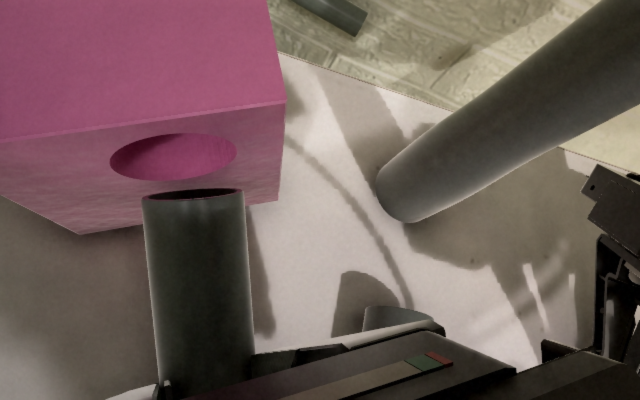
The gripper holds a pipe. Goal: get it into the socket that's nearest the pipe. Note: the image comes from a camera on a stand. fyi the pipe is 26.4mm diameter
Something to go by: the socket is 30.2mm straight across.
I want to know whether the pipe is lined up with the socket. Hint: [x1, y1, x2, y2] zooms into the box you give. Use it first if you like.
[0, 10, 390, 400]
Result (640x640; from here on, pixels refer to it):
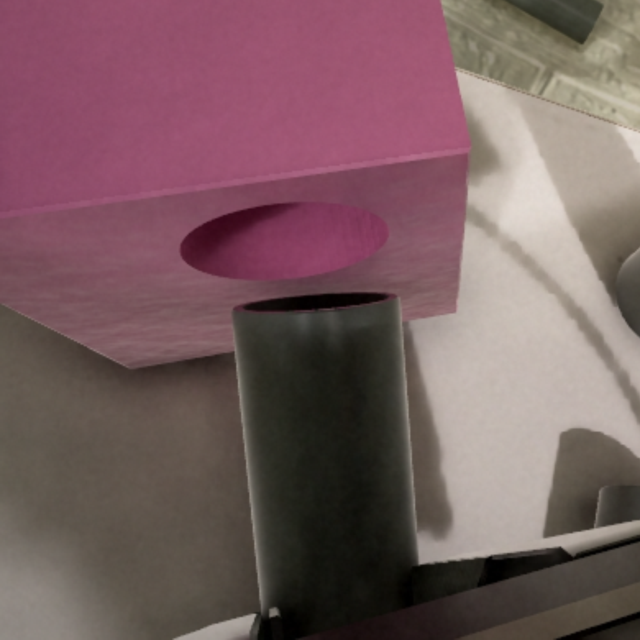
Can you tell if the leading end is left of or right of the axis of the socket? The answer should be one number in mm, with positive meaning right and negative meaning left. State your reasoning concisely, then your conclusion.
Leading end at (317, 301), socket at (289, 245)
Gap along the axis ≈ 6.4 mm
Pushed straight in, it lands at (312, 264)
Its miss has a component of 20.2 px right
Scale that way ≈ 6.6 px/mm
Offset = 20.2 / 6.6 = 3.1 mm
Answer: 3.1
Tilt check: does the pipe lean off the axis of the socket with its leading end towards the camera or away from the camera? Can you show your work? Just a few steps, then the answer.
If it were straight, the pipe would be seen about 72° from end-on
It's seen about 96° from end-on
Its rear end leans 96 - 72 = 24° away from the camera, so its leading end points towards the camera
Answer: towards
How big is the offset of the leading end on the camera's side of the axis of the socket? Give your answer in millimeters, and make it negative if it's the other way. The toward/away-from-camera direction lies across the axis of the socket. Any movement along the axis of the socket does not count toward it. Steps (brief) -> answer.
Leading end at (317, 301), socket at (289, 245)
Gap along the axis ≈ 6.4 mm
Pushed straight in, it lands at (312, 264)
Its miss has a component of 21.7 px away from the camera
Scale that way ≈ 2.29 px/mm
Offset = 21.7 / 2.29 = 9.5 mm
Answer: -9.5
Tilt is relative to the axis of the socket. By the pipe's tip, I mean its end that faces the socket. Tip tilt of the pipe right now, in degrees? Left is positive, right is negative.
-3°
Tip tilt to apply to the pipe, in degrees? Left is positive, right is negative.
+3°
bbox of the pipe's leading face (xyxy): [230, 291, 400, 313]
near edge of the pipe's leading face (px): (317, 310)
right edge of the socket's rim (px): (389, 234)
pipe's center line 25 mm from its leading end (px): (330, 450)
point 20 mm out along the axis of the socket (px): (307, 373)
